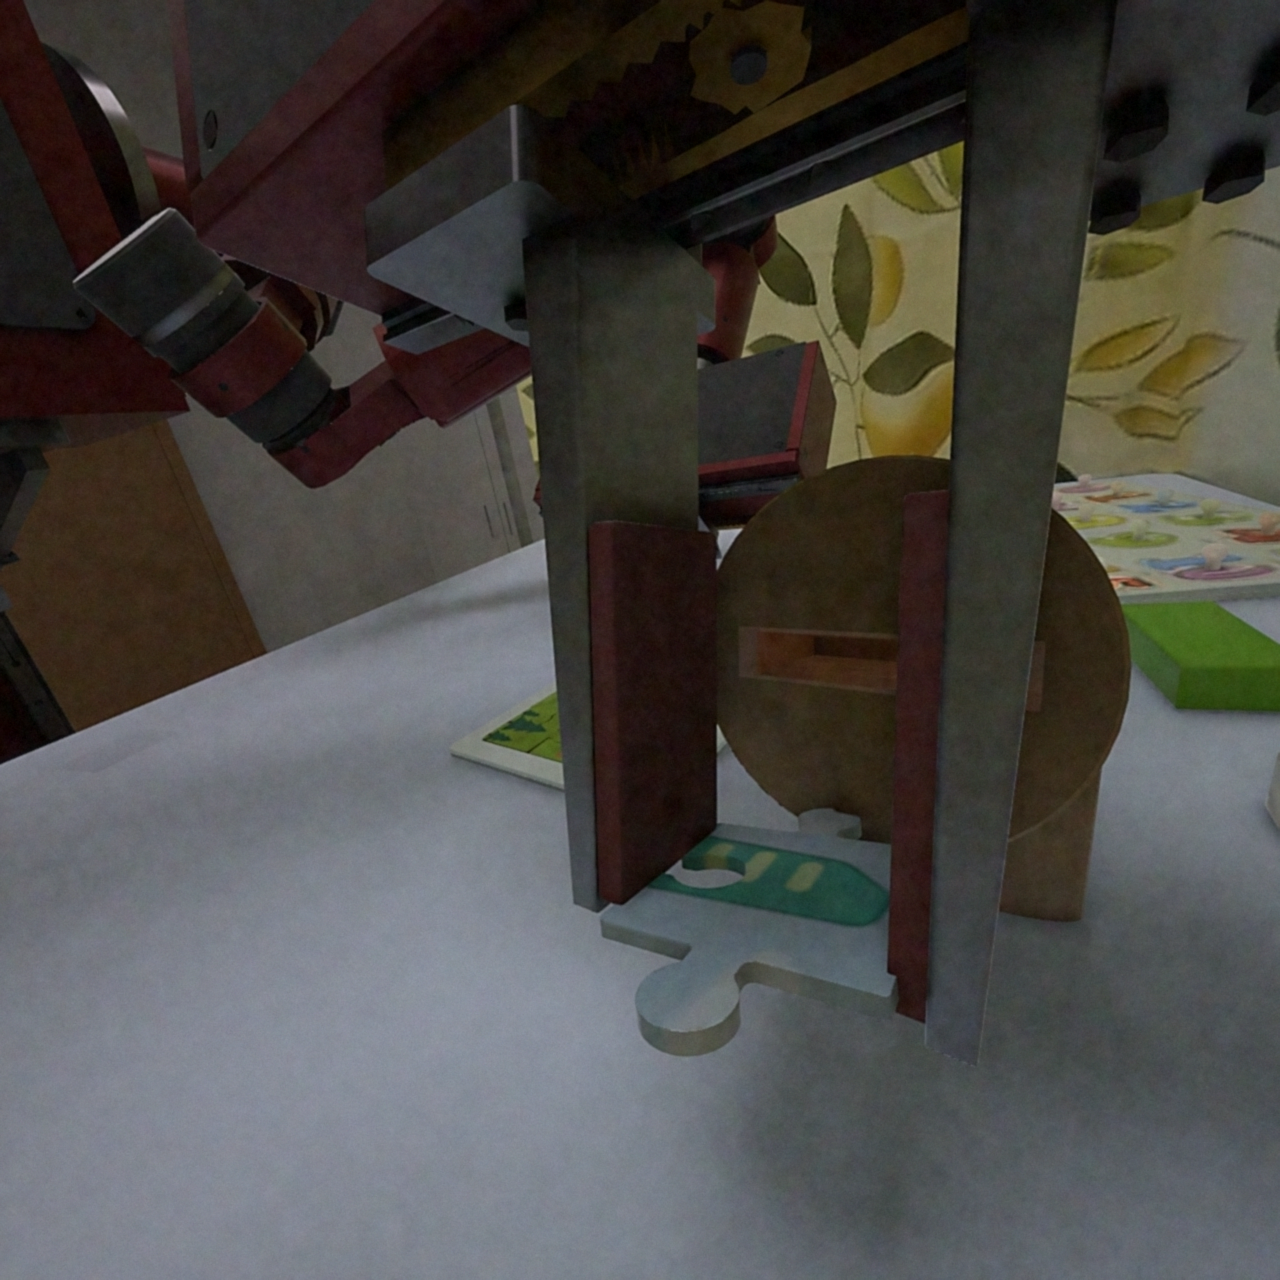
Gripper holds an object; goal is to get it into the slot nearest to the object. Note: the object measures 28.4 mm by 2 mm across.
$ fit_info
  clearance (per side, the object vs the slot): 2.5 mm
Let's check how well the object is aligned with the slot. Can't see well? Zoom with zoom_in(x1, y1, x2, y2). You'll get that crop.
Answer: zoom_in(450, 310, 1200, 1060)
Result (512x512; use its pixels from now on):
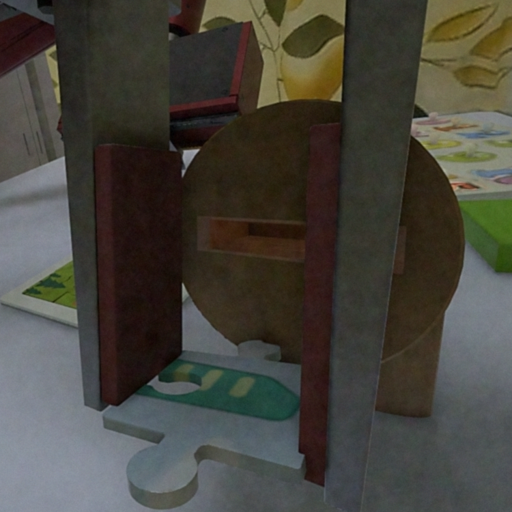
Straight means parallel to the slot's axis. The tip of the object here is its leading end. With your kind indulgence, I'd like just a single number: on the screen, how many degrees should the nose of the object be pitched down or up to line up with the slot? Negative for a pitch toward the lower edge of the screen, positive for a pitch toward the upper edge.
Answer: +2.2°
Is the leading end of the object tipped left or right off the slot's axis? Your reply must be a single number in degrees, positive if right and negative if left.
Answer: -4.9
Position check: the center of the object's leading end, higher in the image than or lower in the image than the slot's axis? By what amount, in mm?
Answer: lower, 23.1 mm
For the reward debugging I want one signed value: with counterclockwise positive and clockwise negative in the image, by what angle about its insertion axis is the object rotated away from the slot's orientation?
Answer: 7.0°
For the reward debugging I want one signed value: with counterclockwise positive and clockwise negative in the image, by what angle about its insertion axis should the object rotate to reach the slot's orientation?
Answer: -7.0°
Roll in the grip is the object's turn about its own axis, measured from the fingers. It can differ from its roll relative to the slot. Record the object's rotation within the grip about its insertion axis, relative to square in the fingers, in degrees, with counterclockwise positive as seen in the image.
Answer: +6.7°
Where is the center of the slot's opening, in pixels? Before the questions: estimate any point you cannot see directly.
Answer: (284, 240)
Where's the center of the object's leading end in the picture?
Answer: (264, 344)
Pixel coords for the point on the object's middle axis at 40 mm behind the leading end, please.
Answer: (180, 451)
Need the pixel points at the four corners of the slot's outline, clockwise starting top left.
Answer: (209, 219), (383, 229), (381, 268), (209, 249)
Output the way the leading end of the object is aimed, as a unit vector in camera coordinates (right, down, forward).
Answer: [0.56, -0.08, 0.82]
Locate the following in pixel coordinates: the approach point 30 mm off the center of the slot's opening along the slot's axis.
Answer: (217, 270)
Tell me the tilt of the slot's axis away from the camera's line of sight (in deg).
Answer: 19.3°
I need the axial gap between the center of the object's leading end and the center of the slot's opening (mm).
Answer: 0.4 mm
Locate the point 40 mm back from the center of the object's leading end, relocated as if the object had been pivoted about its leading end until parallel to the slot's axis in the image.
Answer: (157, 450)
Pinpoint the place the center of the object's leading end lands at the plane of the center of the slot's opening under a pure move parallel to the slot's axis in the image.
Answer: (264, 344)
